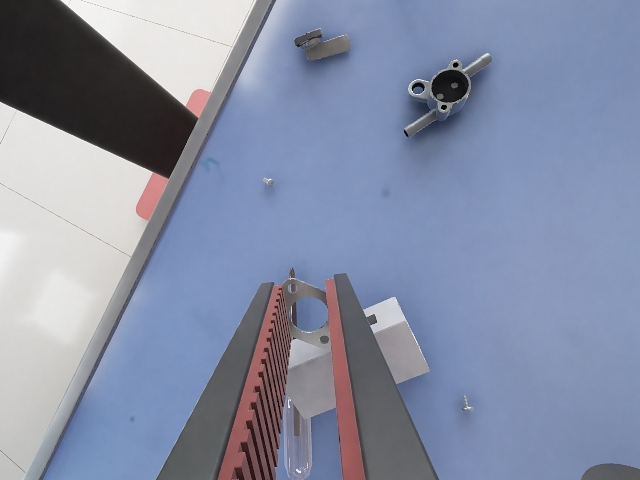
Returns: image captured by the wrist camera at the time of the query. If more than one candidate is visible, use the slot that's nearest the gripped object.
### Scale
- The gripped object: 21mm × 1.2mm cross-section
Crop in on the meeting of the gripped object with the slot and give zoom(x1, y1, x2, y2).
zoom(200, 260, 390, 450)
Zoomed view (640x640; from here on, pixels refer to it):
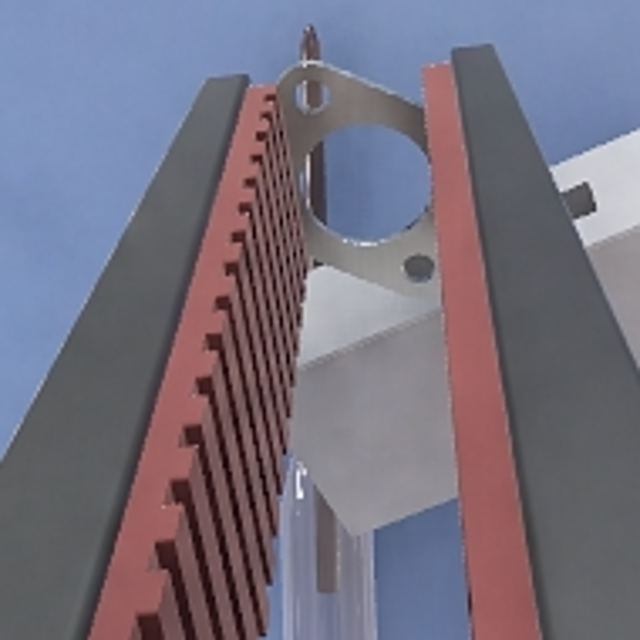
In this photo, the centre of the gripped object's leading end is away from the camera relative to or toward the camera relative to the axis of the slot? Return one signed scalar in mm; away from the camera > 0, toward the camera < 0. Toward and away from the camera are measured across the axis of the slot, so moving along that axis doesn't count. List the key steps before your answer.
Leading end at [434, 292], slot at [490, 238]
Gap along the axis ≈ 2.9 mm
Pushed straight in, it lands at [446, 311]
Its miss has a component of 38.5 px toward the camera
Scale that way ≈ 5.32 px/mm
Offset = 38.5 / 5.32 = 7.2 mm
Final answer: -7.2
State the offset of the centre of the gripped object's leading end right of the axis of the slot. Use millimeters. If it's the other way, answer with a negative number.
-8.4
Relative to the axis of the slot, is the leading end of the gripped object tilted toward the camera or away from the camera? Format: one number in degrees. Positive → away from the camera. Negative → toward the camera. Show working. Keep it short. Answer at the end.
If it were straight, the gripped object would be seen about 55° from end-on
It's seen about 59° from end-on
Its tail end leans 59 - 55 = 4° away from the camera, so its leading end points toward the camera
Final answer: -4
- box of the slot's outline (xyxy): [391, 180, 598, 297]
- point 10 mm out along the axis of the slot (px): [453, 172]
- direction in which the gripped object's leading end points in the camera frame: [0.48, 0.84, 0.25]
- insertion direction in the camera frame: [0.45, 0.84, 0.31]
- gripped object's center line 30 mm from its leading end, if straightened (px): [302, 69]
